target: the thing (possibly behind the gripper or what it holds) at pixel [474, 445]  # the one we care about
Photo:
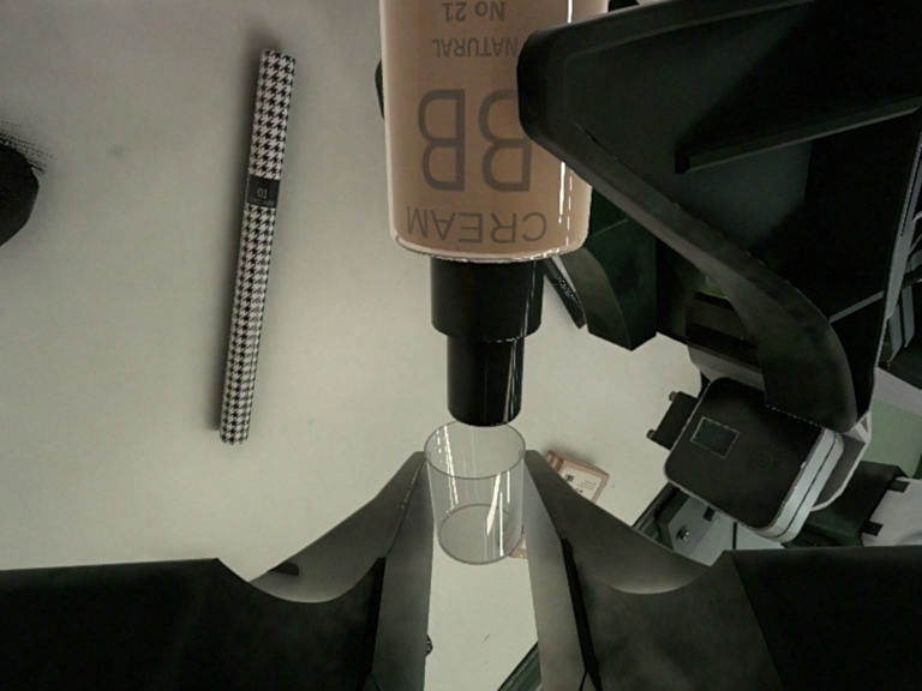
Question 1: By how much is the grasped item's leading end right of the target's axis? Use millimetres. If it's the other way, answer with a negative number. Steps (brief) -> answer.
Leading end at (483, 411), target at (474, 445)
Gap along the axis ≈ 7.9 mm
Pushed straight in, it lands at (485, 440)
Its miss has a component of 10.7 px right
Scale that way ≈ 4.48 px/mm
Offset = 10.7 / 4.48 = 2.4 mm
Final answer: +2.4
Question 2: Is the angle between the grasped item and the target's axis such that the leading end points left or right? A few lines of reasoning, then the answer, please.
Leading end at (483, 411)
50 mm back along its center line: (489, 173)
If it were straight, that would be at (474, 176)
The difference has a component of 14.9 px right
At about 5.5 px/mm, that's 14.9 / 5.5 = 2.7 mm
Its tail end leans asin(2.7 / 50) = 3° that way, so its leading end points left
Final answer: Left
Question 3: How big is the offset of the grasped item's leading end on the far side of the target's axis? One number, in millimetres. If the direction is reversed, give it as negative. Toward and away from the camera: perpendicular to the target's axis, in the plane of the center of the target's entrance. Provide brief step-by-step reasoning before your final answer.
Leading end at (483, 411), target at (474, 445)
Gap along the axis ≈ 7.9 mm
Pushed straight in, it lands at (485, 440)
Its miss has a component of 4.5 px farther from the camera
Scale that way ≈ 2.67 px/mm
Offset = 4.5 / 2.67 = 1.7 mm
Final answer: +1.7
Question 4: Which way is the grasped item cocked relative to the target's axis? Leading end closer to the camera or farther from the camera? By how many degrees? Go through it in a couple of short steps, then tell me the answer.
If it were straight, the grasped item would be seen about 57° from end-on
It's seen about 61° from end-on
Its tail end leans 61 - 57 = 4° farther from the camera, so its leading end points closer to the camera
Final answer: 4 degrees closer
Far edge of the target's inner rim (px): (473, 418)
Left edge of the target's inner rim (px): (426, 447)
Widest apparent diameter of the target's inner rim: 97 px
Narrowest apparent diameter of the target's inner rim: 58 px
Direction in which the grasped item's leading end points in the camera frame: [0.00, 0.92, 0.39]
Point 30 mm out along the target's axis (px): (468, 322)
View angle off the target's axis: 54 degrees
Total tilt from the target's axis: 5 degrees
